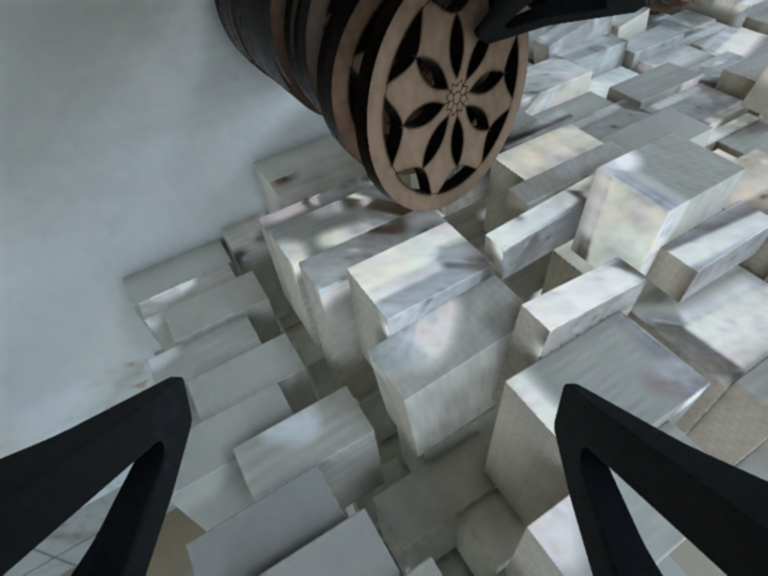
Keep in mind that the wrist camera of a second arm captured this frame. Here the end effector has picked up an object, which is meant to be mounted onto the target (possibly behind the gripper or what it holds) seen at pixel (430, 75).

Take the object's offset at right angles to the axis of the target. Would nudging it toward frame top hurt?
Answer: No

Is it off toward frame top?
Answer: No

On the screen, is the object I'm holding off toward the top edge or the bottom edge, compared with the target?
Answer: bottom

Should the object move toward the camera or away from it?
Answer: away

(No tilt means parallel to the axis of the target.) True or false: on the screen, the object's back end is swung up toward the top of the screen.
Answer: True

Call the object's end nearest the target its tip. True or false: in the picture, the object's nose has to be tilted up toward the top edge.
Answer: True

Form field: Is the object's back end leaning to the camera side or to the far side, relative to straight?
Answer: The back end leans 6° to the far side.

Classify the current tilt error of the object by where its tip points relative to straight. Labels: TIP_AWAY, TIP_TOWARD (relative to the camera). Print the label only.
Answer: TIP_TOWARD
